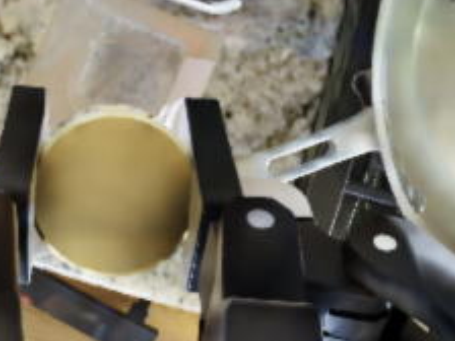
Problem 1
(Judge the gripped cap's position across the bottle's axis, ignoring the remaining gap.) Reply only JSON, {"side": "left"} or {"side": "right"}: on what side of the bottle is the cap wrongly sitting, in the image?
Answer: {"side": "right"}

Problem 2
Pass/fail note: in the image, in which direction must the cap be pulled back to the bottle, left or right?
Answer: Left

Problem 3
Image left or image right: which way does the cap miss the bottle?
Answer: Image right

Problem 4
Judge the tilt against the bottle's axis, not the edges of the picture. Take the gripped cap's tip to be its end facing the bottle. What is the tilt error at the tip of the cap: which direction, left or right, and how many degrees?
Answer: Left, 5°

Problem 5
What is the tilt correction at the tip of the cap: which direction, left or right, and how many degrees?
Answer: Right, 5°

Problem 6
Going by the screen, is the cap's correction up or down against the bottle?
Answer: The correction is up on the screen.

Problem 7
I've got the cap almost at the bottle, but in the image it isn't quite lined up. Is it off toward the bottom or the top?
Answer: bottom

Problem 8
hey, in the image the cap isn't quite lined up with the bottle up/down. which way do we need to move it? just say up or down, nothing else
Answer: up
